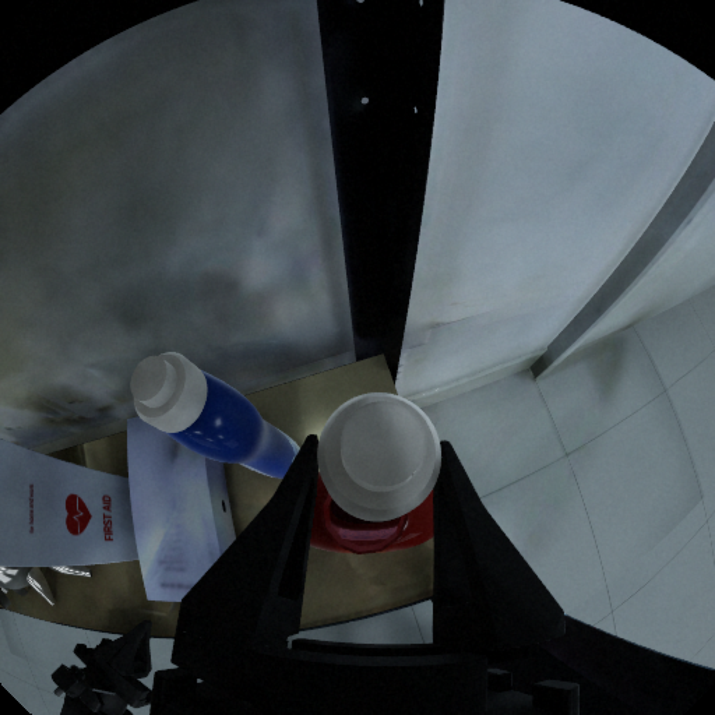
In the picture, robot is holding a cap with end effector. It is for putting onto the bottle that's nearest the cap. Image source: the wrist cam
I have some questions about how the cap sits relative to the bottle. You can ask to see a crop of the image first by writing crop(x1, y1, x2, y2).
crop(230, 320, 510, 600)
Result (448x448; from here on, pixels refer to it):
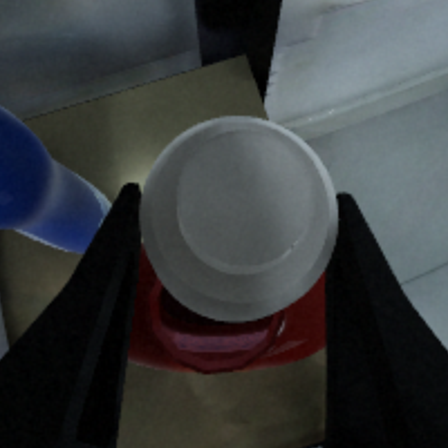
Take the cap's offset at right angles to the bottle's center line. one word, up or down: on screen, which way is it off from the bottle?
up
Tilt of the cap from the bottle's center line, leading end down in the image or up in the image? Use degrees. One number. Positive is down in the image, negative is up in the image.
4
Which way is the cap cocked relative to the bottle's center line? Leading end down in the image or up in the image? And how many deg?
Down, 4 degrees
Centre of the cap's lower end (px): [235, 228]
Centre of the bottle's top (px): [215, 306]
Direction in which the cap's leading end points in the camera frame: [0.01, 0.49, 0.87]
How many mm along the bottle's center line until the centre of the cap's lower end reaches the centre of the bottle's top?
Hard to tell when looking along the axis: about 11 to 28 mm. A side view would settle it.
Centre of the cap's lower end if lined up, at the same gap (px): [213, 309]
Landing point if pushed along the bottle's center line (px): [234, 237]
